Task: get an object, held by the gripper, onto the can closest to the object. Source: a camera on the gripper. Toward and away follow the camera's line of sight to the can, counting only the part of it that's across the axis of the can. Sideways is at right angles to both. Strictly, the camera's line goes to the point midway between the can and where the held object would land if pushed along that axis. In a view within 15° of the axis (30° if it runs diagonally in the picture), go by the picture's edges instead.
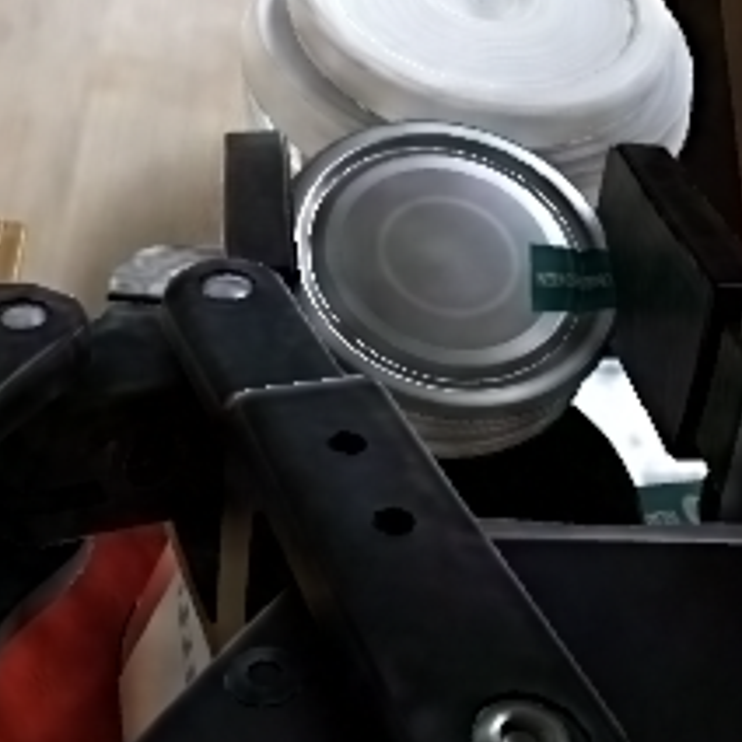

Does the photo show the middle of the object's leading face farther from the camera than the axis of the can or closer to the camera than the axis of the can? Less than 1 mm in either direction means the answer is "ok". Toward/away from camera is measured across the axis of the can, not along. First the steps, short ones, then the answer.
Leading end at (426, 309), can at (503, 509)
Gap along the axis ≈ 6.1 mm
Pushed straight on, it lands at (411, 330)
Its miss has a component of 75.6 px farther from the camera
Scale that way ≈ 6.66 px/mm
Offset = 75.6 / 6.66 = 11.4 mm
=> farther
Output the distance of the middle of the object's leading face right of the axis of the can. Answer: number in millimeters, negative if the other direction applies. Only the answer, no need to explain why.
-23.1
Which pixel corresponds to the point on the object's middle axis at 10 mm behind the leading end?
(443, 267)
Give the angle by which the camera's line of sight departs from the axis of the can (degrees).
30°
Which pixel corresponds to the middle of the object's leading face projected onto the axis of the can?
(521, 491)
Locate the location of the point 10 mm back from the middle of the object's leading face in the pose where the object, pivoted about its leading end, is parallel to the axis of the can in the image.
(451, 272)
